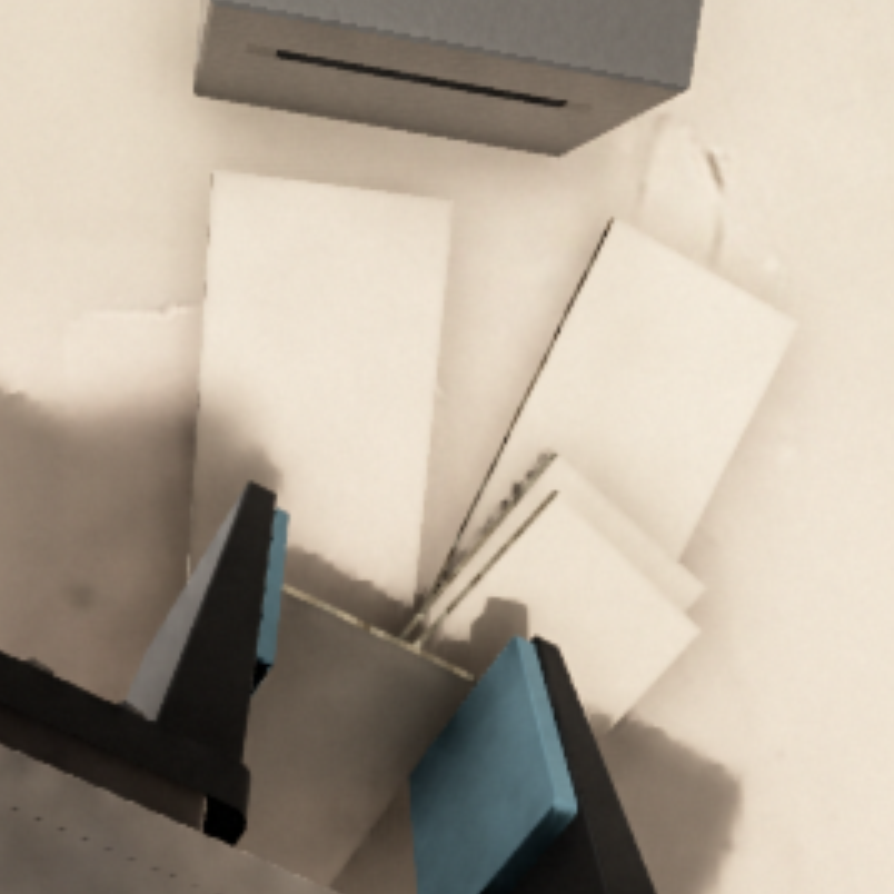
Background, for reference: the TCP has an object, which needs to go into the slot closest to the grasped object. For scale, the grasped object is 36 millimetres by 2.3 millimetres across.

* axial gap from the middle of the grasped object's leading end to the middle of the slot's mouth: 71.3 mm
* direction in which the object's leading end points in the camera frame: [0.54, -0.78, -0.31]
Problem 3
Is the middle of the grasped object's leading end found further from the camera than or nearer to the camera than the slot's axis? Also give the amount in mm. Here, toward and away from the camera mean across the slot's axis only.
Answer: further, 3.9 mm
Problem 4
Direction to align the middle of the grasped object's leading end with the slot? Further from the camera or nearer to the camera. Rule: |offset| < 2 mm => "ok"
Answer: nearer
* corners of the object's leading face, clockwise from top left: (259,571), (474,675), (478,683), (261,579)
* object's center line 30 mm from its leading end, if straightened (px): (349,835)
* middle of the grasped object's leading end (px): (373,629)
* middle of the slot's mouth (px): (423,80)
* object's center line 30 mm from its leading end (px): (263,788)
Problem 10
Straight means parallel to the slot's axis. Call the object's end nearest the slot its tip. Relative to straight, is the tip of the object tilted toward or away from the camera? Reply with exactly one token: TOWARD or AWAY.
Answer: TOWARD
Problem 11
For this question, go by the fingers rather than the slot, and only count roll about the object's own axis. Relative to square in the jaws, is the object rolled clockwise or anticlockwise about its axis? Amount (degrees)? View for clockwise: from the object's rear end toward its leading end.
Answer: clockwise, 7.4°
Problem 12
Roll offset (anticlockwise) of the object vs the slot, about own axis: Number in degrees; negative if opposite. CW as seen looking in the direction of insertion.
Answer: -5.2
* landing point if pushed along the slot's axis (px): (434,89)
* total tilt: 28.5°
